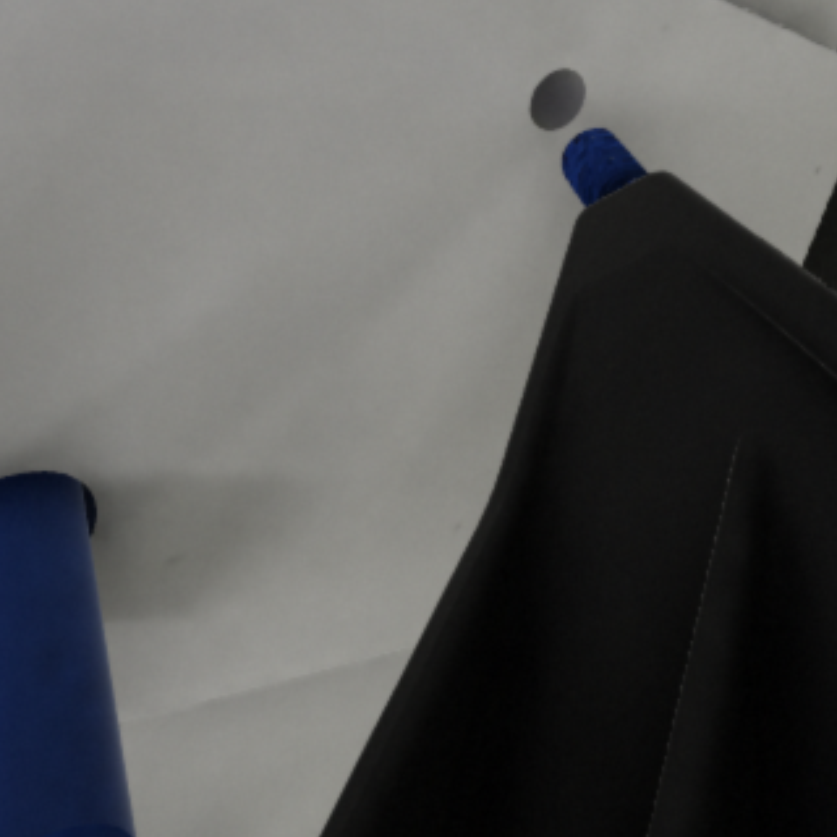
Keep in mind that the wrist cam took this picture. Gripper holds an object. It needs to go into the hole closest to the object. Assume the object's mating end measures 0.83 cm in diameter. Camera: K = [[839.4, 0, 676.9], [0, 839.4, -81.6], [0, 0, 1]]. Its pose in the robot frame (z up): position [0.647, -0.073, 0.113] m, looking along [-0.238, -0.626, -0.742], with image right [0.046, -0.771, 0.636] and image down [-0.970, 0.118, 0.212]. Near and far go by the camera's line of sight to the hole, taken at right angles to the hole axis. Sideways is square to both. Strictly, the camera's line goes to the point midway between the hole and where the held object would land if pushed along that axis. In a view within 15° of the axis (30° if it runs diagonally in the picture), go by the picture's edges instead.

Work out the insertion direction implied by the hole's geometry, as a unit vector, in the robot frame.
[0.00, 0.00, -1.00]

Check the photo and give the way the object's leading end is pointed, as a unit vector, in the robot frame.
[-0.10, -0.28, -0.96]

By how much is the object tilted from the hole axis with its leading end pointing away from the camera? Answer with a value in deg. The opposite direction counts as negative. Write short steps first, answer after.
Leading end at (590, 156)
10 mm back along its center line: (616, 189)
If it were straight, that would be at (636, 191)
The difference has a component of 15.1 px closer to the camera
At about 5.67 px/mm, that's 15.1 / 5.67 = 2.7 mm
Its rear end leans asin(2.7 / 10) = 16° that way, so its leading end points farther from the camera
Answer: 16

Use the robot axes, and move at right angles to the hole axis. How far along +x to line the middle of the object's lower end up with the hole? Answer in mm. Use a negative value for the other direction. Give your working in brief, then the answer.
Move down in the image ≈ -3.6 mm, along [-0.72, 0.69, 0.00]
Move farther from the camera ≈ -0.1 mm, along [-0.69, -0.72, 0.00]
x: -3.6 × -0.72 + -0.1 × -0.69 = 2.7 mm
Answer: 2.7

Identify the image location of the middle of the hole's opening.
(558, 99)

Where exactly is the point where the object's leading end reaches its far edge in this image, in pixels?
(612, 173)

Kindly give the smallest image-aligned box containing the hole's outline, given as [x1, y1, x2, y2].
[531, 69, 585, 130]

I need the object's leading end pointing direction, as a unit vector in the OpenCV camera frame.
[-0.40, -0.14, 0.91]

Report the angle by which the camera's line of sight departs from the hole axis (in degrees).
40°

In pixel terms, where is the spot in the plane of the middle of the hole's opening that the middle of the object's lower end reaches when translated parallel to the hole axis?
(544, 121)

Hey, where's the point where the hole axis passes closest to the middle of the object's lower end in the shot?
(606, 132)

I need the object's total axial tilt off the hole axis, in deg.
17°
